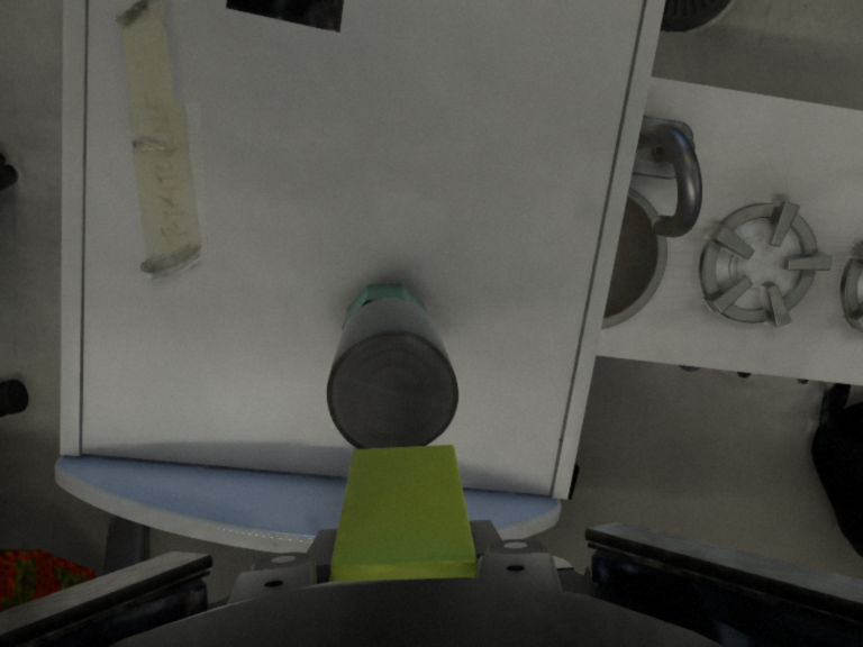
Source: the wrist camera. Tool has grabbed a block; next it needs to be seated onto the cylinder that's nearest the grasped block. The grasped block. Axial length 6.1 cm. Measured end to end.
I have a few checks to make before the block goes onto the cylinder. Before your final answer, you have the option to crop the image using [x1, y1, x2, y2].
[200, 220, 620, 640]
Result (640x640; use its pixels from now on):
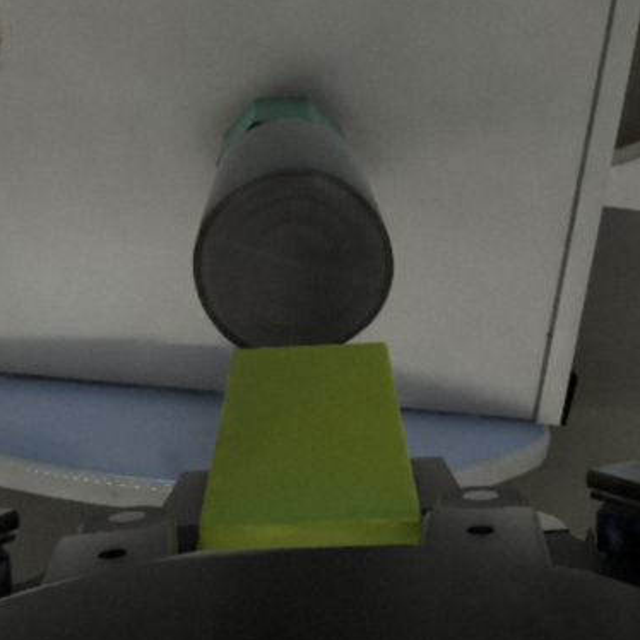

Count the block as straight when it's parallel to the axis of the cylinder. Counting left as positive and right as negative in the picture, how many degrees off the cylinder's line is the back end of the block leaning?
2°

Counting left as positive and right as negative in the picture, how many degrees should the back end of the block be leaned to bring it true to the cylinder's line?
-2°

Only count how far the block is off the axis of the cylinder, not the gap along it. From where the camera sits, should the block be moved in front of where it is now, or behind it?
in front

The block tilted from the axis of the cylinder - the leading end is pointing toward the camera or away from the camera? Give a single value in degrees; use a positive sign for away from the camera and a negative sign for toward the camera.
+2

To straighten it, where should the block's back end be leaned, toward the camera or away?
It should be leaned away from the camera.

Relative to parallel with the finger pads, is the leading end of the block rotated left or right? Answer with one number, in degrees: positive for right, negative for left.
0

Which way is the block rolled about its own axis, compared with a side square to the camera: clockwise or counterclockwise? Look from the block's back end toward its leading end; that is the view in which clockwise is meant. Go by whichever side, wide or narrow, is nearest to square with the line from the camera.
Counterclockwise

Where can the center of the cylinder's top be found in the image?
[292, 266]

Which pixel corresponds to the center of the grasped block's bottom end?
[313, 416]

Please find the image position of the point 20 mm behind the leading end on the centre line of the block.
[313, 468]

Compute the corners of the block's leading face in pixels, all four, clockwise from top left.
[233, 347], [387, 340], [391, 482], [241, 490]

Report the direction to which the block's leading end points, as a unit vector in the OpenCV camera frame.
[-0.04, -0.20, 0.98]

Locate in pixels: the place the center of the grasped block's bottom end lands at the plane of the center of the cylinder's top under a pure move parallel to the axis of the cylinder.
[308, 353]
